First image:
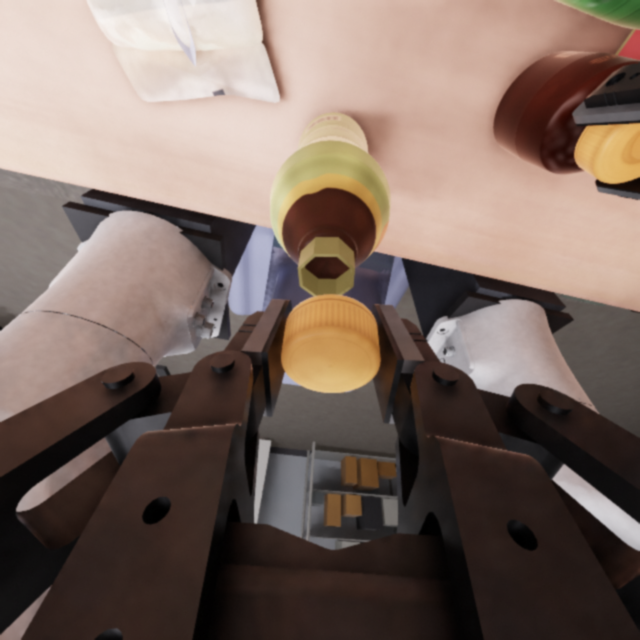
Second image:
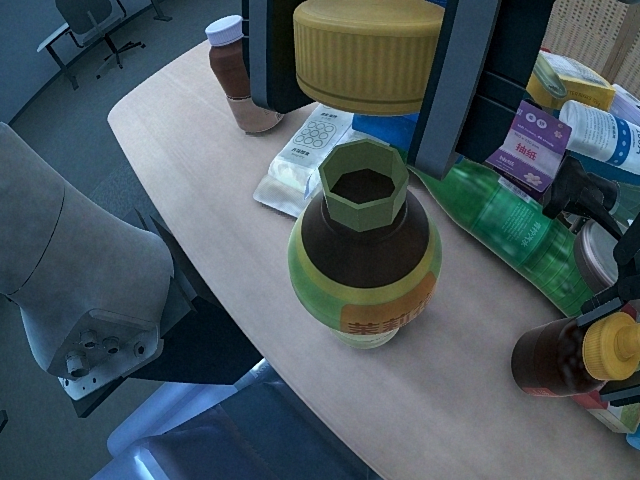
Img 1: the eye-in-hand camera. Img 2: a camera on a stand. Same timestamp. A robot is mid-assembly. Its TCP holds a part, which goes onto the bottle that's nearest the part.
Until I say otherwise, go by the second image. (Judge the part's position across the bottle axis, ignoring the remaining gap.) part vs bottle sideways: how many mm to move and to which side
3 mm, left
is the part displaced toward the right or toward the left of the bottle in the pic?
toward the right
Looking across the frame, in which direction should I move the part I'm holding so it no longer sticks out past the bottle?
To the left.
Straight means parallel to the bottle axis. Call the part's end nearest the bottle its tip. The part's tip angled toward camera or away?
toward
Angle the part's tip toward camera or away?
away
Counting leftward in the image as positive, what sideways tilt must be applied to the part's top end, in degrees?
3.9°
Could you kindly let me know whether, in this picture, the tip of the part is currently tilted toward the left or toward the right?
The tip is tilted toward the left.
